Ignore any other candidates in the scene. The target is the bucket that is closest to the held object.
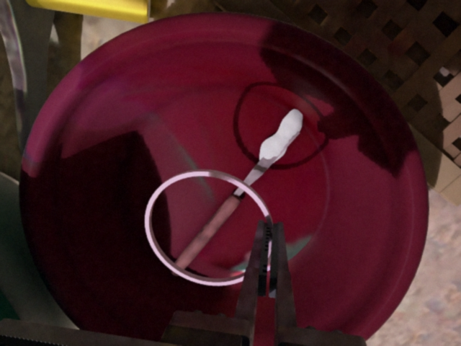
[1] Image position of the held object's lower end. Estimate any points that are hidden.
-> (208, 229)
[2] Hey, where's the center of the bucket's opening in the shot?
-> (209, 235)
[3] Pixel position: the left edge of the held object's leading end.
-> (148, 207)
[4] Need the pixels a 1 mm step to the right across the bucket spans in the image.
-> 1.3
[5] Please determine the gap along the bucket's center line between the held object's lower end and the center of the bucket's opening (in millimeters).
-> 29 mm
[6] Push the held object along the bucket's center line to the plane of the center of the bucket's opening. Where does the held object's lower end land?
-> (215, 211)
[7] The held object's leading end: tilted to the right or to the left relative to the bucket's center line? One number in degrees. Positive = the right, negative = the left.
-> +2.3
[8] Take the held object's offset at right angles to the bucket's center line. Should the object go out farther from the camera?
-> Yes
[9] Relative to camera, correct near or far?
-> Far
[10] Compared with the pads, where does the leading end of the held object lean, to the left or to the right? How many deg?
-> Can't tell exactly from this view: probably between 33.0° left and 7.0° right. I'd look again from closer, or from another side.
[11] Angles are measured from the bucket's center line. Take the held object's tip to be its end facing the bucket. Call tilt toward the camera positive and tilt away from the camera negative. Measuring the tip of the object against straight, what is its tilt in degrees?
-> +5.0°
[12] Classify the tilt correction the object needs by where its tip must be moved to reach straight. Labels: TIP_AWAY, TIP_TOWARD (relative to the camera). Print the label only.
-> TIP_AWAY
